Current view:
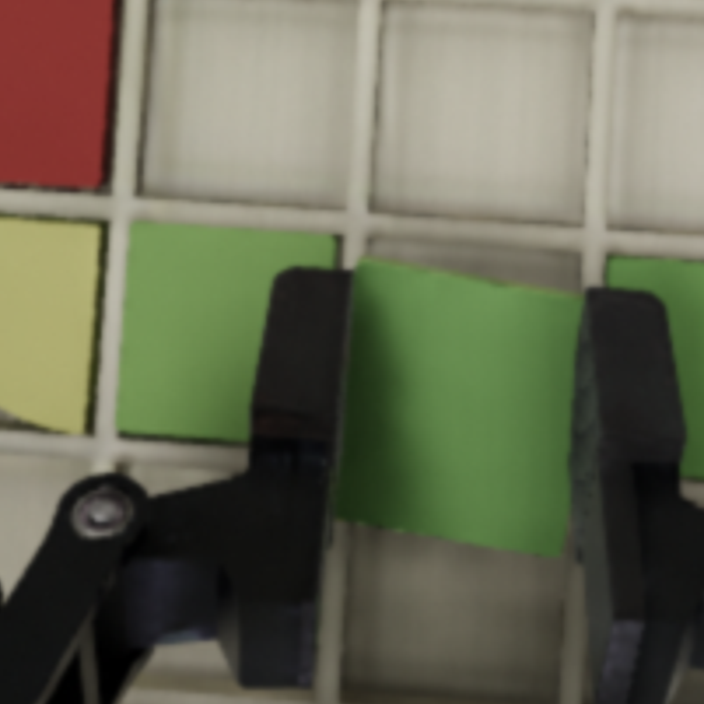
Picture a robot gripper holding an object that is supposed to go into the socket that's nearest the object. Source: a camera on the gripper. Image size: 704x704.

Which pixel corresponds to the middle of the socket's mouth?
(468, 354)

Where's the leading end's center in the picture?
(457, 399)

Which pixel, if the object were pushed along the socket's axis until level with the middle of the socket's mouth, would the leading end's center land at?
(463, 341)

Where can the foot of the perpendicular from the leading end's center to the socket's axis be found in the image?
(462, 414)

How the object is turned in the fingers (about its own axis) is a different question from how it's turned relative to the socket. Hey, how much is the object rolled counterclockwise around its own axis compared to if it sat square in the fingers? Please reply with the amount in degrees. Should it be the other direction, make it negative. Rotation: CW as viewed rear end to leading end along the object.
-6

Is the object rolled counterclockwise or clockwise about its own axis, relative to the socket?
clockwise

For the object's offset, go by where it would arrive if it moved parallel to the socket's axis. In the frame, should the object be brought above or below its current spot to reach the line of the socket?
Below

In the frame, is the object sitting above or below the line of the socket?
Above

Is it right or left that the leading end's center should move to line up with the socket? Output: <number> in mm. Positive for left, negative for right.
-0.6

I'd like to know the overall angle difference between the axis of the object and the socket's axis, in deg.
4 deg

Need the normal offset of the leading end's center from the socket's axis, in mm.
1.6 mm
